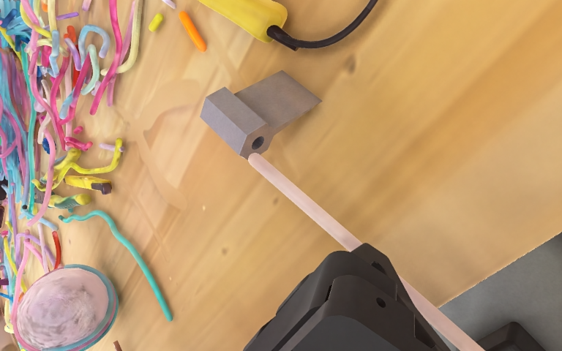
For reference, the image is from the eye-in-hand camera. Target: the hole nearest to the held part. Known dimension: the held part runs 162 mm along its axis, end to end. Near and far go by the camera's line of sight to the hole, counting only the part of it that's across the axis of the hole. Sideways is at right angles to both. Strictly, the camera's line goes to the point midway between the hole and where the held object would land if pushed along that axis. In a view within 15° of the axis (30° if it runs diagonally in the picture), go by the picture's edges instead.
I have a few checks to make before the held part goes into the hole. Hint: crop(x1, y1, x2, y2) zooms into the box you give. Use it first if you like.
crop(190, 110, 290, 210)
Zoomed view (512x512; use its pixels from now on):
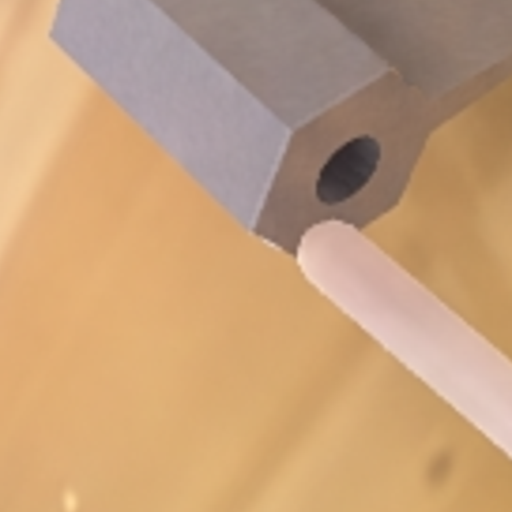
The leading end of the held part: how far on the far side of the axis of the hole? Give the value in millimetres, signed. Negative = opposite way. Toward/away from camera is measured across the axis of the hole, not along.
-3.6
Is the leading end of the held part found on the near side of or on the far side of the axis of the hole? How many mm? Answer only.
3.6 mm to the near side
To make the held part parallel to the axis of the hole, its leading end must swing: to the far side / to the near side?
far side
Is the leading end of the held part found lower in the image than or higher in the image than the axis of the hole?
lower
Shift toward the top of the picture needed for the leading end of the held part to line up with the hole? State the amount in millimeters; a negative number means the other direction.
+8.2
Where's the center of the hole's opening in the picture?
(348, 170)
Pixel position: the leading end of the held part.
(309, 234)
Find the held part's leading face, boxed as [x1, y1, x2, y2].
[288, 212, 330, 257]
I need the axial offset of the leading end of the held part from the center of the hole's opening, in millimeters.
4.3
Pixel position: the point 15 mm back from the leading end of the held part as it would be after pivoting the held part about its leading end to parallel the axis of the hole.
(396, 318)
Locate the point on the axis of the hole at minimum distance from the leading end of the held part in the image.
(372, 192)
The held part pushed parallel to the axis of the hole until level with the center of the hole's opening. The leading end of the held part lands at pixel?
(285, 211)
